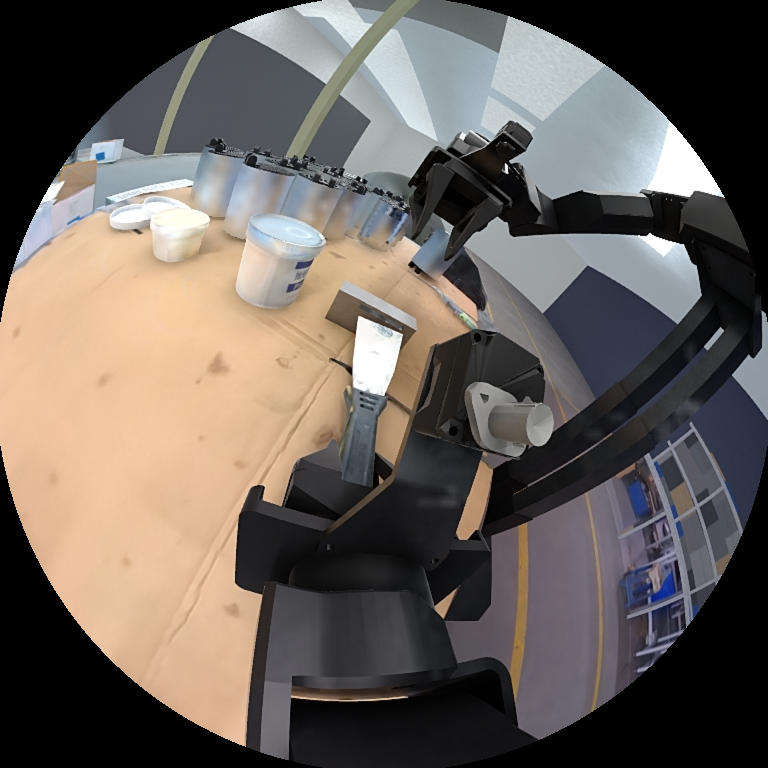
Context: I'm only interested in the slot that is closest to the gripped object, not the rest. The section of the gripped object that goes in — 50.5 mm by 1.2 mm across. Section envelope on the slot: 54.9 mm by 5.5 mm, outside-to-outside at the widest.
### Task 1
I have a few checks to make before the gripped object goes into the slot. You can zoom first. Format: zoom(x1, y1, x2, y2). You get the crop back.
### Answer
zoom(250, 230, 480, 460)
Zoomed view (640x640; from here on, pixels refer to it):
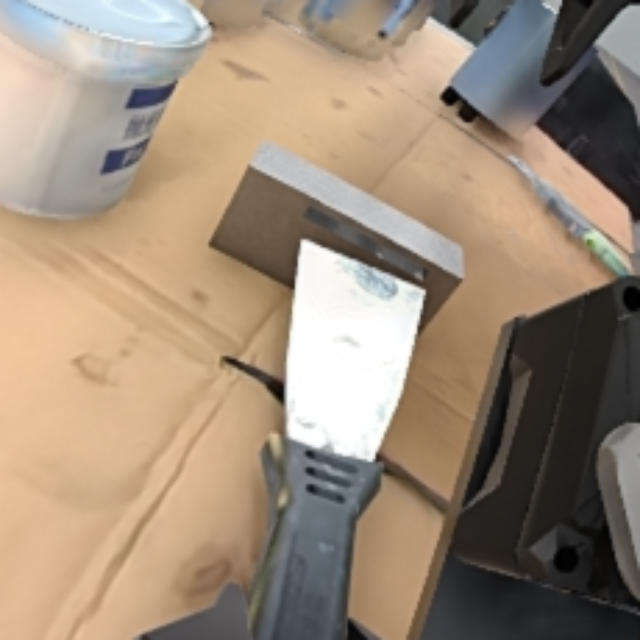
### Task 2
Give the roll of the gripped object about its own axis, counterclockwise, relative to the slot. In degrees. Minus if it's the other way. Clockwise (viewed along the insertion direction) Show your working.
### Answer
Across its leading end, its midline runs from [301, 239] to [424, 290]
Matched to the slot, that would run from [304, 234] to [421, 295]
So it's rolled about 6° counterclockwise
So: 6
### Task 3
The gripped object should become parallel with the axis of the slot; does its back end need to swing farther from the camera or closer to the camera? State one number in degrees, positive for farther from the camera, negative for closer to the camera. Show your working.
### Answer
If it were straight, the gripped object would be seen about 31° from end-on
It's seen about 36° from end-on
Its back end leans 36 - 31 = 5° farther from the camera, so its leading end points closer to the camera
So: -5
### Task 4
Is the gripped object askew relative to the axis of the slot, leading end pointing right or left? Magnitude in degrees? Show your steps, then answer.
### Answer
Leading end at [364, 265]
50 mm back along its center line: [346, 354]
If it were straight, that would be at [350, 343]
The difference has a component of 2.1 px left
At about 3.11 px/mm, that's 2.1 / 3.11 = 0.7 mm
Its back end leans asin(0.7 / 50) = 1° that way, so its leading end points right
So: Right, 1 degree
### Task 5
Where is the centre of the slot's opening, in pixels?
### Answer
[367, 243]
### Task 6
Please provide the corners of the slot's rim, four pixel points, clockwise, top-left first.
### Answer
[308, 205], [429, 271], [422, 280], [302, 216]
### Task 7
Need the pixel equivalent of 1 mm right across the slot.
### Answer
2.5
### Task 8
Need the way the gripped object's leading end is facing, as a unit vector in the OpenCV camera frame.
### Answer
[0.11, -0.74, 0.67]
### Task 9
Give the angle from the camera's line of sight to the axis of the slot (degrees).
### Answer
29 degrees
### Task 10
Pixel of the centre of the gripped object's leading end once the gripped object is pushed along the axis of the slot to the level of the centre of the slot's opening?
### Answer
[368, 242]
